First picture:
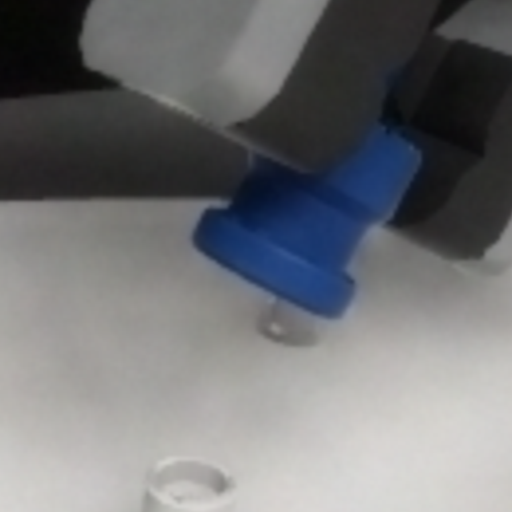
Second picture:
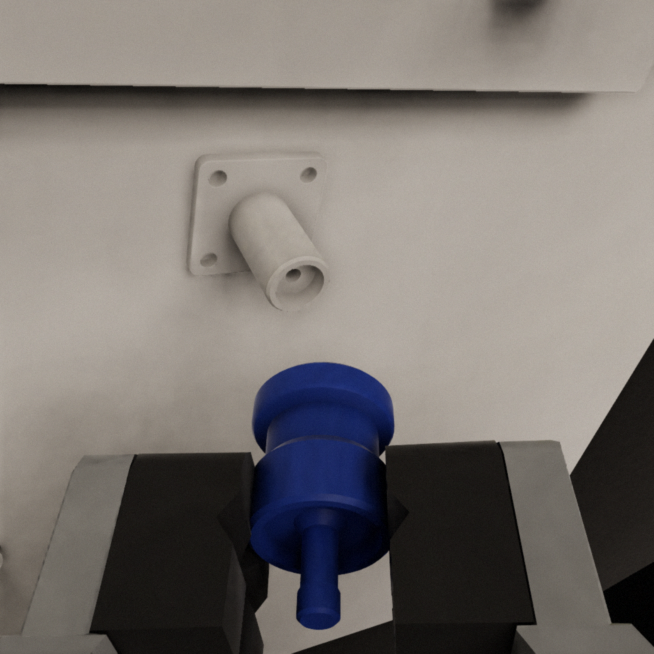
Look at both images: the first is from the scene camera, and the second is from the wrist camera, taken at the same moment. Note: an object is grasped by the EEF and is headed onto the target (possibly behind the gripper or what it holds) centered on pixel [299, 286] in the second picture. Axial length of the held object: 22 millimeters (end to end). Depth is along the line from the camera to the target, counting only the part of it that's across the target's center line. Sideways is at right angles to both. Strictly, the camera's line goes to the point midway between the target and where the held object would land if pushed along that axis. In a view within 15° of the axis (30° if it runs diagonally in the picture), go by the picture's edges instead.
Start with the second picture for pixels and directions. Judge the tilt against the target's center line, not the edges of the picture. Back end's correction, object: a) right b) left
a
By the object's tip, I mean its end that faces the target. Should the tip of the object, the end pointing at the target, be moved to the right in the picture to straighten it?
No
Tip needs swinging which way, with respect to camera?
Toward the camera.
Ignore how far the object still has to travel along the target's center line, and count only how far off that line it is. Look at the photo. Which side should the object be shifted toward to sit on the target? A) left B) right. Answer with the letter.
B
